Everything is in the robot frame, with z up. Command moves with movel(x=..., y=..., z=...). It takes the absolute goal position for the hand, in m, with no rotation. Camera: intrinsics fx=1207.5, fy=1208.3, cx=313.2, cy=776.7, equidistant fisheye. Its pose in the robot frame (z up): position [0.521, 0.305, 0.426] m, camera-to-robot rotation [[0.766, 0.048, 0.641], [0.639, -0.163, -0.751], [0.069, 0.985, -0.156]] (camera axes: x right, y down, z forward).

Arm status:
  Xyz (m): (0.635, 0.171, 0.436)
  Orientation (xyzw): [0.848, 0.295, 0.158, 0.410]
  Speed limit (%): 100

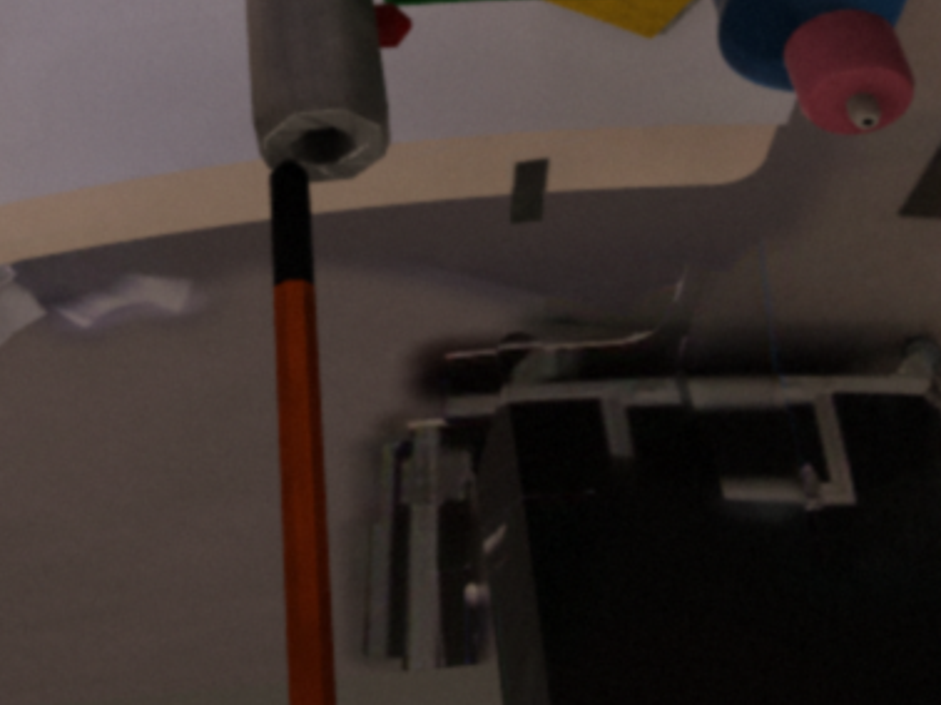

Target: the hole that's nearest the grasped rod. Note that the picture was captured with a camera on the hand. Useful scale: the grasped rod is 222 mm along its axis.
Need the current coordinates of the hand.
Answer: (0.635, 0.171, 0.436)
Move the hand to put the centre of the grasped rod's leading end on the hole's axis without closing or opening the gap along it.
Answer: movel(x=0.638, y=0.178, z=0.436)
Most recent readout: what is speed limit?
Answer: 100%
